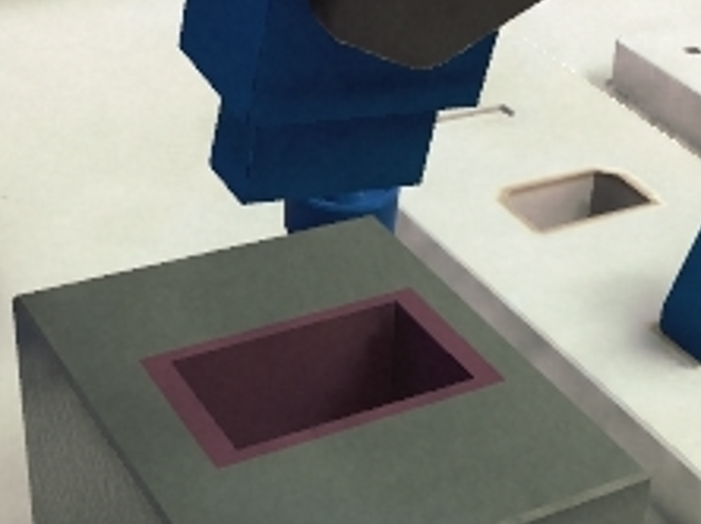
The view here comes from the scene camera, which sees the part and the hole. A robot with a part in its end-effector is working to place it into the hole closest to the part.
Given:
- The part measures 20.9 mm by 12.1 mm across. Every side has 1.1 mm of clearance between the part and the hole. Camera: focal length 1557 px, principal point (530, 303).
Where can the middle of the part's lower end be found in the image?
(311, 168)

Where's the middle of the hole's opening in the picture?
(322, 369)

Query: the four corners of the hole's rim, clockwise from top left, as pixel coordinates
(167, 360), (396, 300), (476, 379), (236, 450)

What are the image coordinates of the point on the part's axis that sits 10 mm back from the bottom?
(336, 59)

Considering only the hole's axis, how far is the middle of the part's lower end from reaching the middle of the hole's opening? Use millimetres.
20.6 mm

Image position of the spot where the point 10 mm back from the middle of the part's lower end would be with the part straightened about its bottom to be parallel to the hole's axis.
(314, 54)

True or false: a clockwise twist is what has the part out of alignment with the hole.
False

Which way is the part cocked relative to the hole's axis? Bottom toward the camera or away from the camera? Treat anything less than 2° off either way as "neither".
away

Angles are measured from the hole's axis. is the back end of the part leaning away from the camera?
no

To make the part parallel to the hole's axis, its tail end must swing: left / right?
left

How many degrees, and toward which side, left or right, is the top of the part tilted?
10 degrees, right

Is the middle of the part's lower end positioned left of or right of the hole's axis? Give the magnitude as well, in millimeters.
left, 1.5 mm

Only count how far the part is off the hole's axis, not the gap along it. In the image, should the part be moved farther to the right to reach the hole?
Yes

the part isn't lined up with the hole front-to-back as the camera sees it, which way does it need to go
back, away from the camera

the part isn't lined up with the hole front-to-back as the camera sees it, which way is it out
forward, toward the camera

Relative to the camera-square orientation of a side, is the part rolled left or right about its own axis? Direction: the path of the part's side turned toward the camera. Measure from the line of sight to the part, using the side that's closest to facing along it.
right
